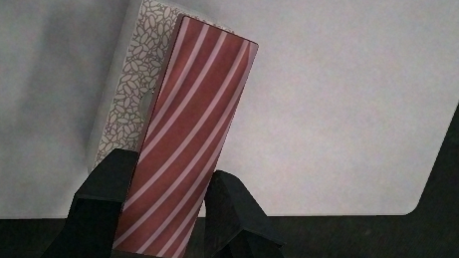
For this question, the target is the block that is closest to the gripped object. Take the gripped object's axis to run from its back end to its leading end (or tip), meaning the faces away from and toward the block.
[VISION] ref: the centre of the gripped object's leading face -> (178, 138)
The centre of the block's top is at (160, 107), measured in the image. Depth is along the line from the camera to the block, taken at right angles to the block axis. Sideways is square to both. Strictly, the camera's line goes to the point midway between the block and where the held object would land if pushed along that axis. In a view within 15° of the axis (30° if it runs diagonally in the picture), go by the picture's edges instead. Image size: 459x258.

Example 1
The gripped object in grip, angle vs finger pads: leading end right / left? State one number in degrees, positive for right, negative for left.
1
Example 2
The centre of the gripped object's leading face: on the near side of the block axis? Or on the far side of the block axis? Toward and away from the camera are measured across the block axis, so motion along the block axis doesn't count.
far side
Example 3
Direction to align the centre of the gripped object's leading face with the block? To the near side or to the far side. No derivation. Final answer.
near side
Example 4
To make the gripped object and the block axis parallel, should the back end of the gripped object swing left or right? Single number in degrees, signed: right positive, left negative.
1
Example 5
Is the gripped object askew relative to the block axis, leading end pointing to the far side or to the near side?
far side
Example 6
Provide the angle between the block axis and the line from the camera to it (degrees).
24°
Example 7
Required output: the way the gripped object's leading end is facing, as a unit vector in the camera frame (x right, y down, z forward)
[-0.27, -0.31, 0.91]
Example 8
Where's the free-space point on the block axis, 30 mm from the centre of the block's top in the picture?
(180, 142)
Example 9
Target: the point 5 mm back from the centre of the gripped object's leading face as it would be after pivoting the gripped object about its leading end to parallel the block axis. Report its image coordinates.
(182, 145)
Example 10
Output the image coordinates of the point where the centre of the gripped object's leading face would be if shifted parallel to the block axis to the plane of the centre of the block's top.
(162, 111)
